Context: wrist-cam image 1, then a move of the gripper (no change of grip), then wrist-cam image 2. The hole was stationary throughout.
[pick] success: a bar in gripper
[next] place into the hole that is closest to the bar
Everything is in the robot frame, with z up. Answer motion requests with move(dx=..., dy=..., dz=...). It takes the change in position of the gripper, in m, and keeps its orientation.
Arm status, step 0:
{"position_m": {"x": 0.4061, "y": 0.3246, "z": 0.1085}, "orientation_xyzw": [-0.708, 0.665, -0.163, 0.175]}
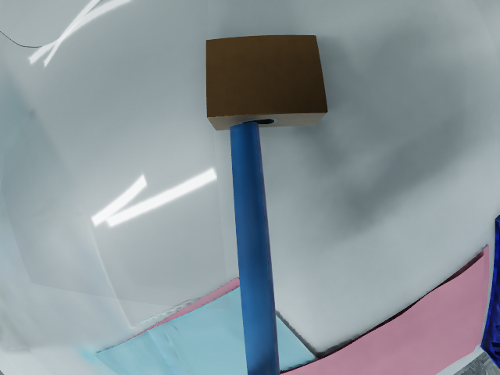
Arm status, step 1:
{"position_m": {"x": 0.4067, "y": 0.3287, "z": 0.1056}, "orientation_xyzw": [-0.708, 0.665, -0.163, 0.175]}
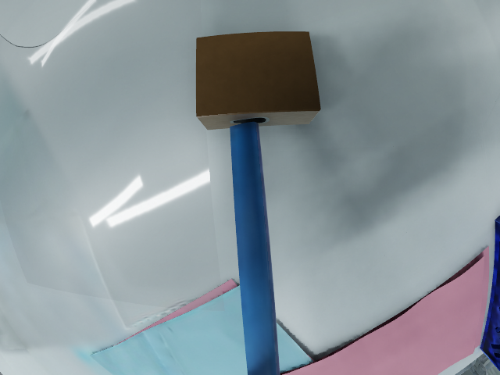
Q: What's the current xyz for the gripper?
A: {"x": 0.4067, "y": 0.3287, "z": 0.1056}
